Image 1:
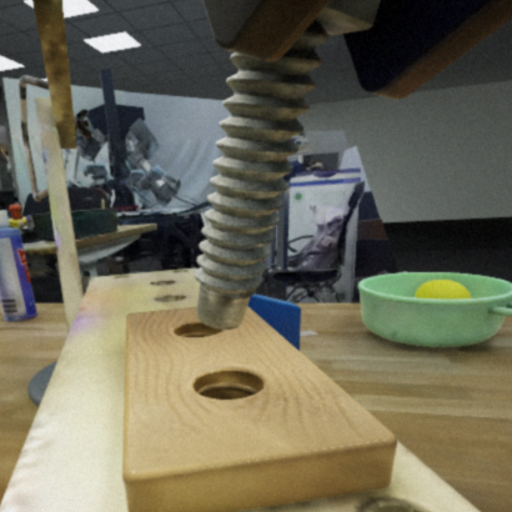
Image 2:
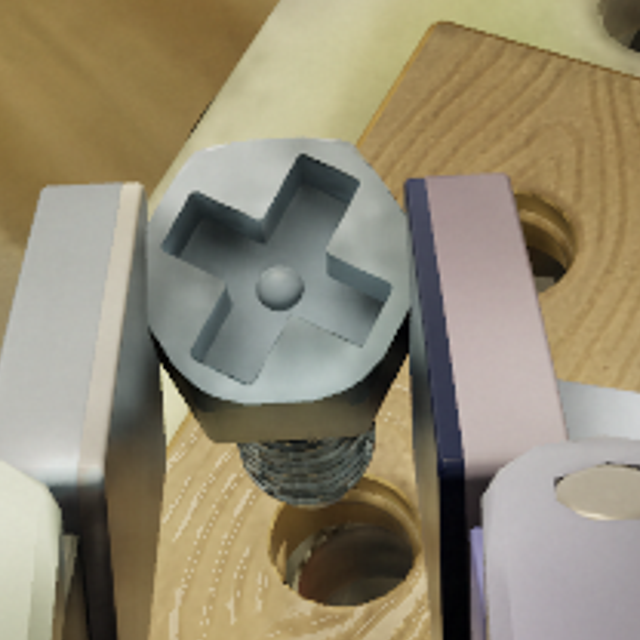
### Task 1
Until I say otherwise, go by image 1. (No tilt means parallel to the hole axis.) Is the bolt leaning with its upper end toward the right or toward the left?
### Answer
Its upper end is leaning toward the right.
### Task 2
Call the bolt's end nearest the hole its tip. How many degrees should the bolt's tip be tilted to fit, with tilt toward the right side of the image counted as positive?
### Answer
13.1°
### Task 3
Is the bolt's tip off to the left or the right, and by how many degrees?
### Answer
The left, 13.1°
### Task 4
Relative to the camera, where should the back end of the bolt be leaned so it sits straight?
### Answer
Away from the camera
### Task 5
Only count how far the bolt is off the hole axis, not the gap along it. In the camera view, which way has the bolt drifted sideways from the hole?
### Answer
To the left
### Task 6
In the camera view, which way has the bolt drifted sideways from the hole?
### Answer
To the left
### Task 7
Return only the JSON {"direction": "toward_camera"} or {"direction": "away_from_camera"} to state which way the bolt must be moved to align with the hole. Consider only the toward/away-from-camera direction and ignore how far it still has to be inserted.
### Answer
{"direction": "away_from_camera"}
